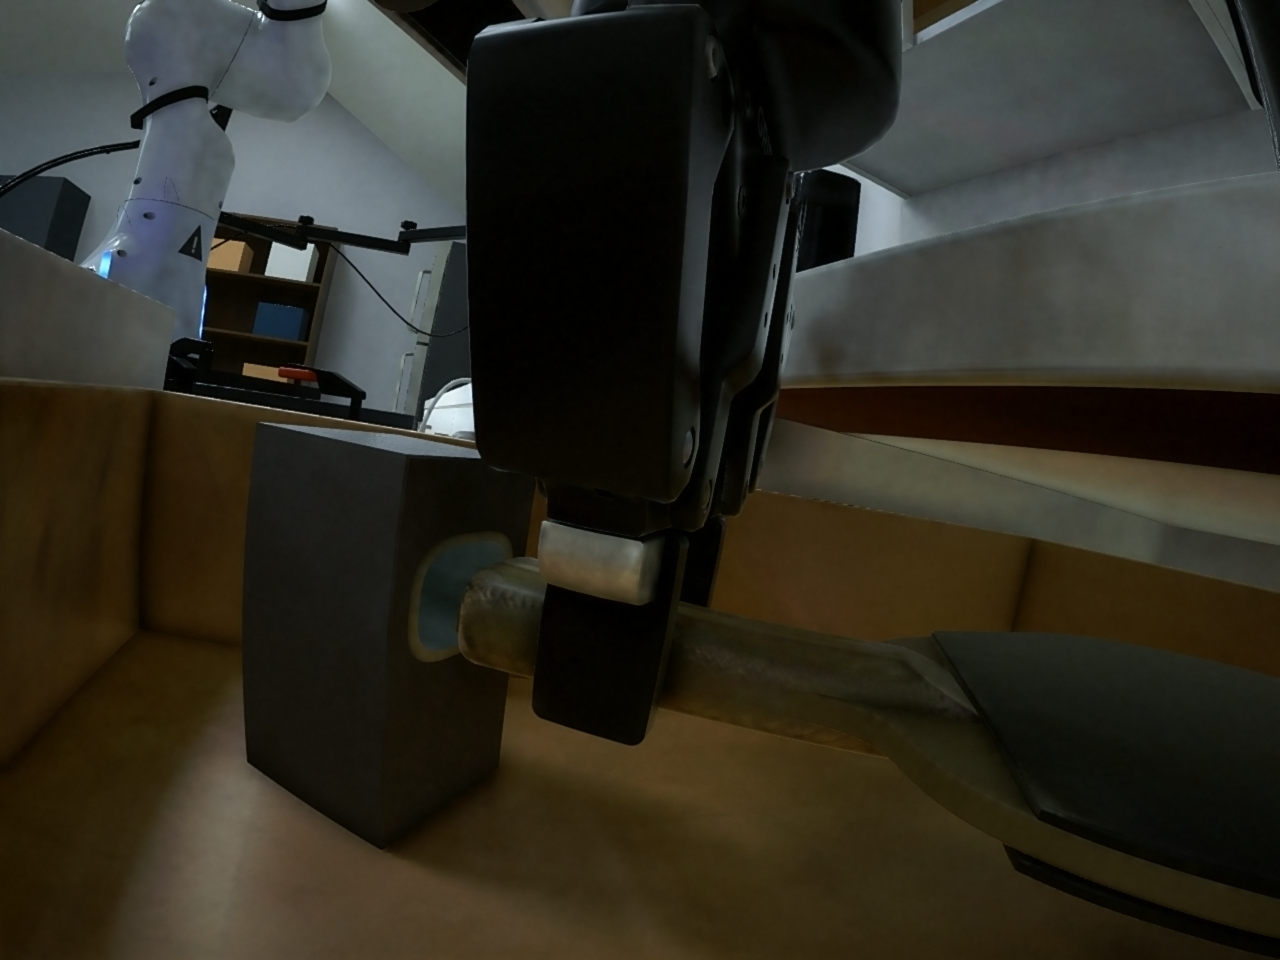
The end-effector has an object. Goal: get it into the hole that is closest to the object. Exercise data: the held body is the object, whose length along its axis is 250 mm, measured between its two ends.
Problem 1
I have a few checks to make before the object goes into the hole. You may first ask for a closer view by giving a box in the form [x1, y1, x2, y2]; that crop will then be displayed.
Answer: [340, 170, 1130, 960]
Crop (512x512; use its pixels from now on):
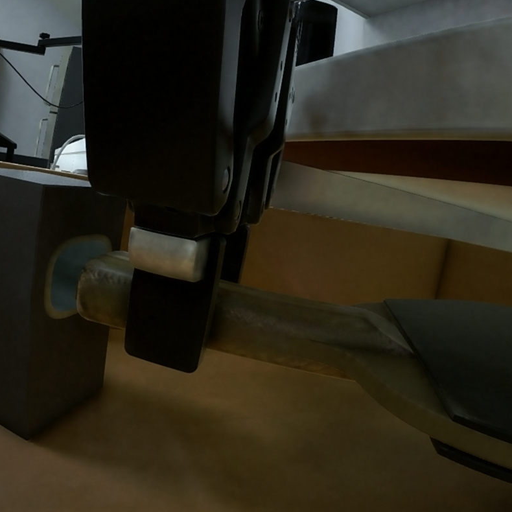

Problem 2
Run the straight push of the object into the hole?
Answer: Yes. It's lined up and straight, so guide it straight in.
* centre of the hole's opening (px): [82, 274]
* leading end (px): [100, 281]
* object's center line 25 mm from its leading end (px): [167, 300]
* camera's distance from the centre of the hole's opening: 14.4 cm
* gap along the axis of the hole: 8.0 mm
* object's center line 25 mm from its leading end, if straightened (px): [167, 301]
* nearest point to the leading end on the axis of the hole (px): [101, 281]
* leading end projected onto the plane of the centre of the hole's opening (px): [81, 275]
